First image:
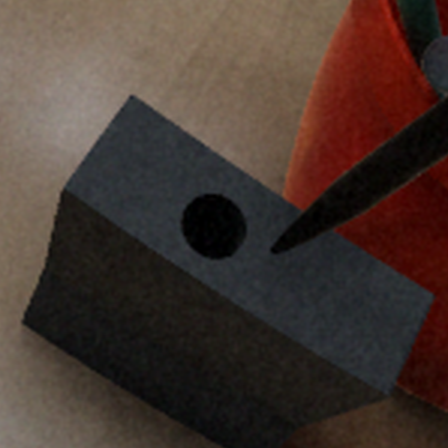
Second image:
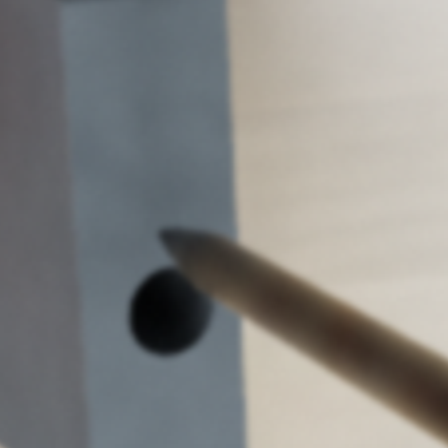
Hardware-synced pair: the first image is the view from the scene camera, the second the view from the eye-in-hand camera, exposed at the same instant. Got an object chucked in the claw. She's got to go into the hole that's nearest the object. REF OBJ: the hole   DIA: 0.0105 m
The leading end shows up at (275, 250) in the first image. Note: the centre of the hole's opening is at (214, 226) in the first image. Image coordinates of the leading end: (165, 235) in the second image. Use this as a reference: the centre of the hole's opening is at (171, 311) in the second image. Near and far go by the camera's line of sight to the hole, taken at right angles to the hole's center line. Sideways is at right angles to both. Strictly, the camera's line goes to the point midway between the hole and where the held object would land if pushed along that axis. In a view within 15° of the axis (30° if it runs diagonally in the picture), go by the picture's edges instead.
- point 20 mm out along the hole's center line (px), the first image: (247, 184)
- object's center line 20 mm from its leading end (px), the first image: (346, 198)
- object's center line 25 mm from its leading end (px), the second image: (221, 267)
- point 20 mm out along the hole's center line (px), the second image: (256, 360)
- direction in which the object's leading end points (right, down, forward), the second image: [-0.38, -0.21, 0.90]
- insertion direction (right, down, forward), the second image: [-0.58, -0.31, 0.75]
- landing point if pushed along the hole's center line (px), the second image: (155, 230)
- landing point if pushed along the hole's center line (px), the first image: (271, 254)
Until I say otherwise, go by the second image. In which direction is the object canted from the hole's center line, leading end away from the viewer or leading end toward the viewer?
away
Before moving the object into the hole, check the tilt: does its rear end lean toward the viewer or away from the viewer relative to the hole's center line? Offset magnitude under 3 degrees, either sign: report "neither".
toward
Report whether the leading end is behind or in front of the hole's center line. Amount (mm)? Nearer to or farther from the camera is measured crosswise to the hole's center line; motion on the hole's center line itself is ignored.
6.9 mm in front
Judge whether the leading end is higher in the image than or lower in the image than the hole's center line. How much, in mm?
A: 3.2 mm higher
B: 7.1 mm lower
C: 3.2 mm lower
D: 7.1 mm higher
D
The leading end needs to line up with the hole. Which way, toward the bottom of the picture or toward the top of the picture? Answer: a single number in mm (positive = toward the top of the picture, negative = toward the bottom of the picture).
-7.1
